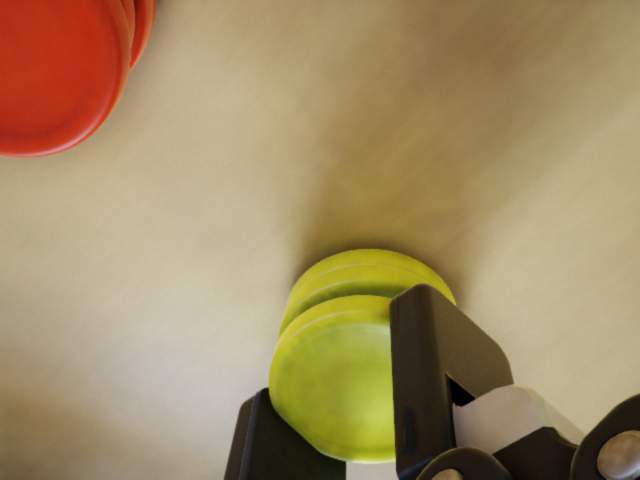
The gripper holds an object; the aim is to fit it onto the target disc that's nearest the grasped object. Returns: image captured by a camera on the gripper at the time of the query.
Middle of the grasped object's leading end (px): [365, 372]
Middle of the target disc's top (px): [368, 356]
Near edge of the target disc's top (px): [371, 281]
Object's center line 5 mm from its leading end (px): [364, 391]
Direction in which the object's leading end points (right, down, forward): [0.09, -0.47, 0.88]
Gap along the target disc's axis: 4 mm
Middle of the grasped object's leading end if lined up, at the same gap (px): [367, 371]
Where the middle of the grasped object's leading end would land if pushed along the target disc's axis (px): [366, 357]

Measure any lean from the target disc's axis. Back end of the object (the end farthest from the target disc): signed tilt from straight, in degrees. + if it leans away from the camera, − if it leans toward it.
-5°

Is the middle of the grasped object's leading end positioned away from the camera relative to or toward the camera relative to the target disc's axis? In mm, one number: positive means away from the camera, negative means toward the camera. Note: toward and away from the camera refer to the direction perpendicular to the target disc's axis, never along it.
0
